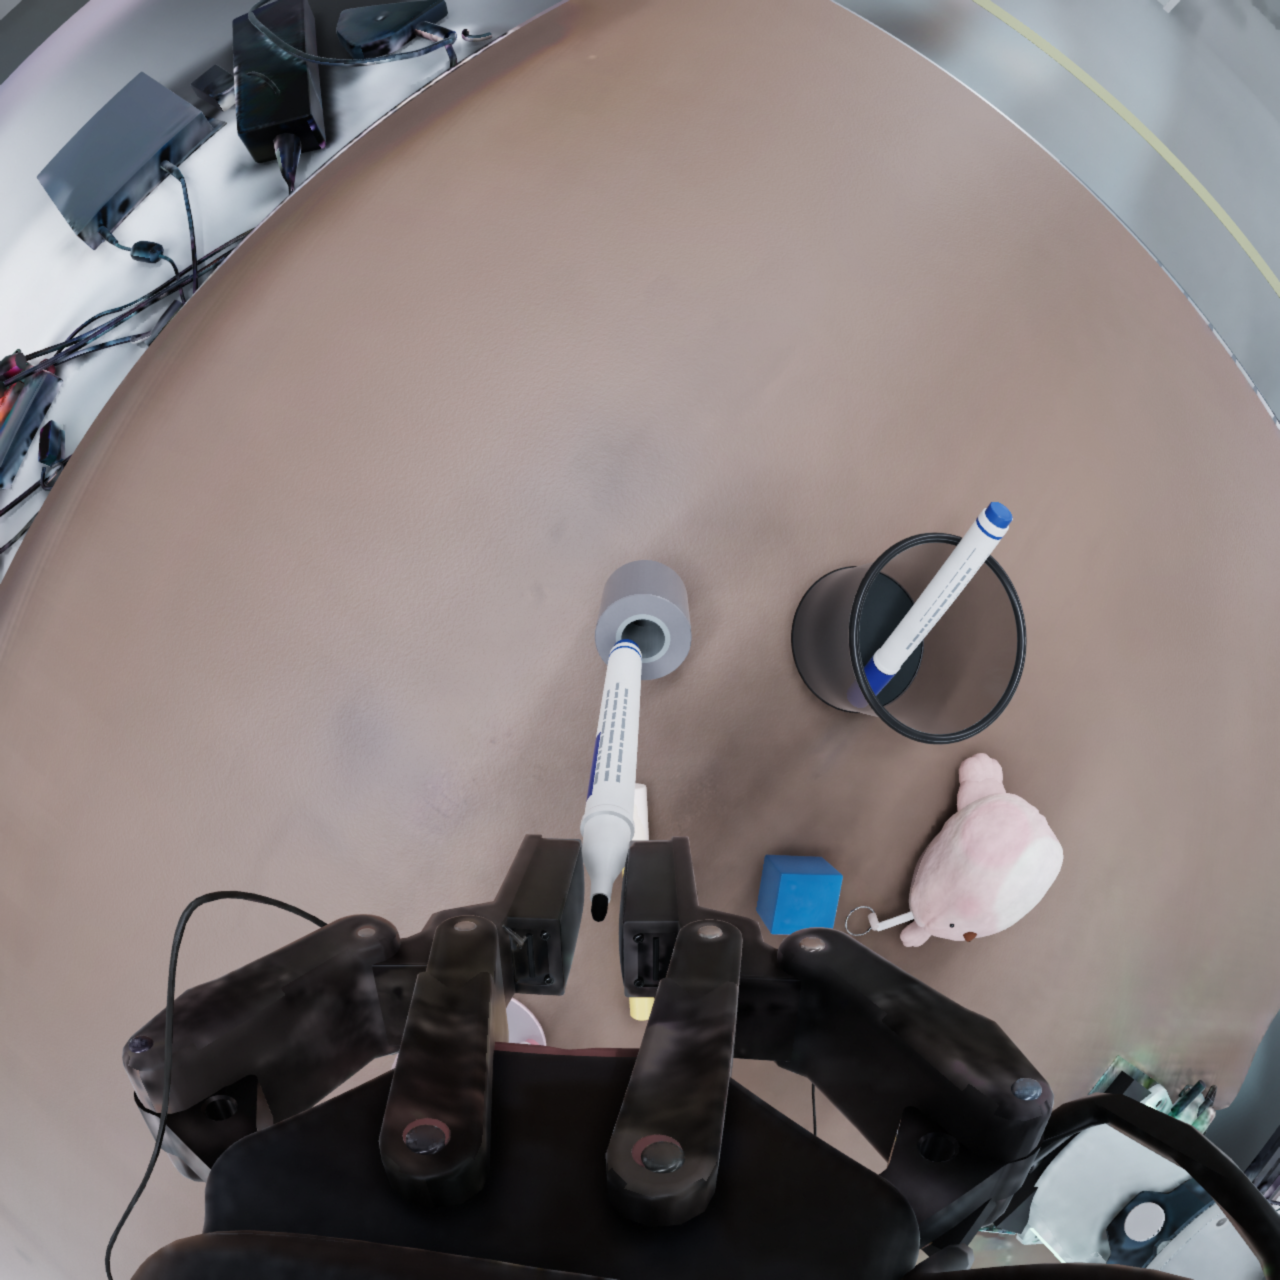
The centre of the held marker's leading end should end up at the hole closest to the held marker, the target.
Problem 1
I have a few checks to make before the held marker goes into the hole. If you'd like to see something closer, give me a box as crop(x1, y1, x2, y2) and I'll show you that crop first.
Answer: crop(550, 600, 700, 750)
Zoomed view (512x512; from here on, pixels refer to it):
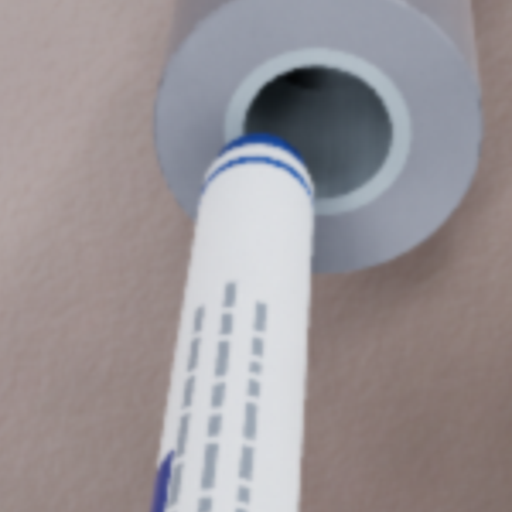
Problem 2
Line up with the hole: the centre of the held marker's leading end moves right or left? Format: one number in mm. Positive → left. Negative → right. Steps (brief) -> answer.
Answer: Leading end at (260, 173), hole at (317, 133)
Gap along the axis ≈ 0.2 mm
Pushed straight in, it lands at (260, 173)
Its miss has a component of 54.6 px left
Scale that way ≈ 8.23 px/mm
Offset = 54.6 / 8.23 = 6.6 mm
Answer: -6.6
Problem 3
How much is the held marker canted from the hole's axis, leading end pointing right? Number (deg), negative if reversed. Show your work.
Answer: Leading end at (260, 173)
50 mm back along its center line: (236, 398)
If it were straight, that would be at (239, 401)
The difference has a component of 3.4 px left
At about 9.76 px/mm, that's 3.4 / 9.76 = 0.3 mm
Its rear end leans asin(0.3 / 50) = 0° that way
Answer: 0
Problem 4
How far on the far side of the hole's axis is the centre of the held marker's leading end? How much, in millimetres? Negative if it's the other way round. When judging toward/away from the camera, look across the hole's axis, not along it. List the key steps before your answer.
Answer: Leading end at (260, 173), hole at (317, 133)
Gap along the axis ≈ 0.2 mm
Pushed straight in, it lands at (260, 173)
Its miss has a component of 43.5 px to the far side
Scale that way ≈ 7.31 px/mm
Offset = 43.5 / 7.31 = 6.0 mm
Answer: 6.0
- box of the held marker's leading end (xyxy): [213, 131, 307, 215]
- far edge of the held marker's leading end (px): (257, 215)
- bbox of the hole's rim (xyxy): [243, 66, 392, 199]
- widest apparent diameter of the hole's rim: 149 px
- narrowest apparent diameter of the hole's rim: 132 px
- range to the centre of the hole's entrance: 26.9 cm
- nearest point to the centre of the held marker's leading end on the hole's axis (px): (317, 134)
